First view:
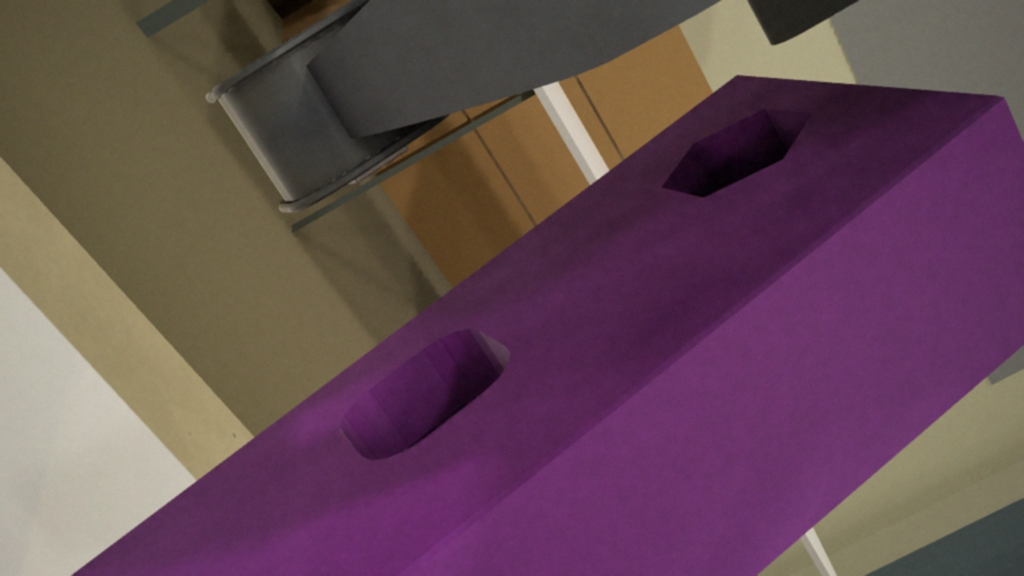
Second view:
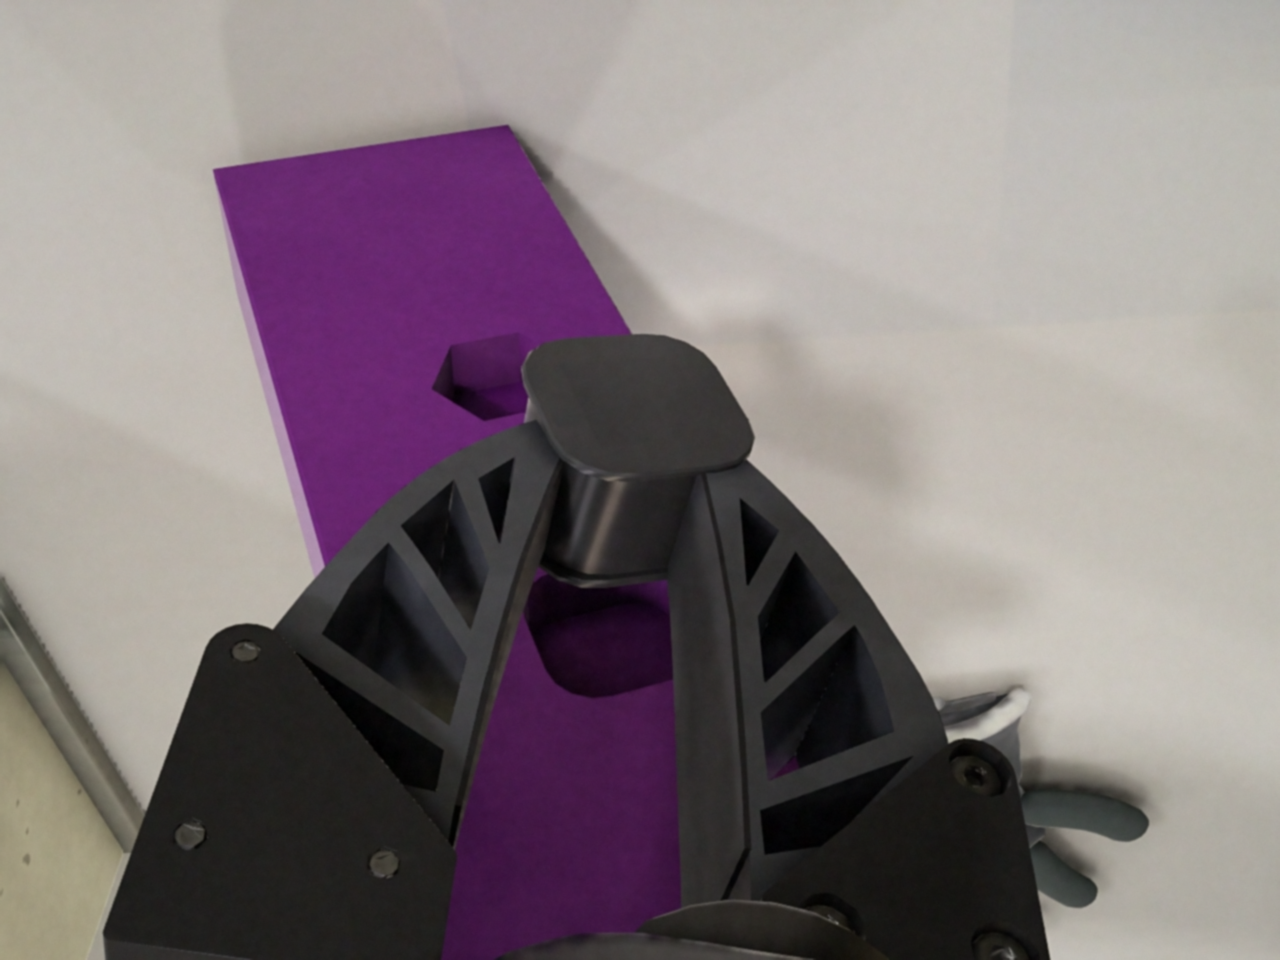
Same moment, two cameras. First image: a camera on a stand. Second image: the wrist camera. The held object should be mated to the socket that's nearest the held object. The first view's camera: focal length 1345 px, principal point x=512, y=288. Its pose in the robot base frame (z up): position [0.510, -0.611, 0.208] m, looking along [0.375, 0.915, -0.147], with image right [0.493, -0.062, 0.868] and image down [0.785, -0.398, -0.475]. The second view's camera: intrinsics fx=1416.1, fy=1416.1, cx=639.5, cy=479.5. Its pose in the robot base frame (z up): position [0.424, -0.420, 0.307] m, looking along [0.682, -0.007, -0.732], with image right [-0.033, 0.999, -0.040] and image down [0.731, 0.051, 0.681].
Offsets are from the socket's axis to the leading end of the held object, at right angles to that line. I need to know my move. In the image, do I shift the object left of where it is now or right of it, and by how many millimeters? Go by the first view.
Left of it, 12.0 mm

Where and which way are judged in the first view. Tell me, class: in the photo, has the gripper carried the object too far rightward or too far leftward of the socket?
It has carried it too far rightward.

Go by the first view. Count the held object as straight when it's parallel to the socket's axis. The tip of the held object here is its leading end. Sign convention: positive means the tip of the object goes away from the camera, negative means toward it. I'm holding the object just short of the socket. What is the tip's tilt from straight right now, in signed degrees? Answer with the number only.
-10

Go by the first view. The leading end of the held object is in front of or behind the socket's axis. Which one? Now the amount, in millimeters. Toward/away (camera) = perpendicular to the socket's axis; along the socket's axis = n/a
4.3 mm in front

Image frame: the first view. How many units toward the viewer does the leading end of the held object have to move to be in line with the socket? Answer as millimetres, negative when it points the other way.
-4.3
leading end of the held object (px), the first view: x=370, y=168
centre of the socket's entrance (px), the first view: x=422, y=391
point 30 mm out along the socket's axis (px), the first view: x=317, y=238
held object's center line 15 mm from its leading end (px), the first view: x=312, y=78
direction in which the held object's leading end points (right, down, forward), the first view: [0.52, 0.83, 0.21]
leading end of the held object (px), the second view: x=608, y=517
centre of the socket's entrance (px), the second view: x=617, y=621
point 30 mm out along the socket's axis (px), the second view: x=621, y=484
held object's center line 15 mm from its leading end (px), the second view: x=629, y=435
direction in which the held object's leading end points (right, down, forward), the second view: [-0.20, 0.73, 0.65]
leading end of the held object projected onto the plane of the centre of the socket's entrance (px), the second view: x=604, y=683
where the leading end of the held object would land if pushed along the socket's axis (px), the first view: x=493, y=357

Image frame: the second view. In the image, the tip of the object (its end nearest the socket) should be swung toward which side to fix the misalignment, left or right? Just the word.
right

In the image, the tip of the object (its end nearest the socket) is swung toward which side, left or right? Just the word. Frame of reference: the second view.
left
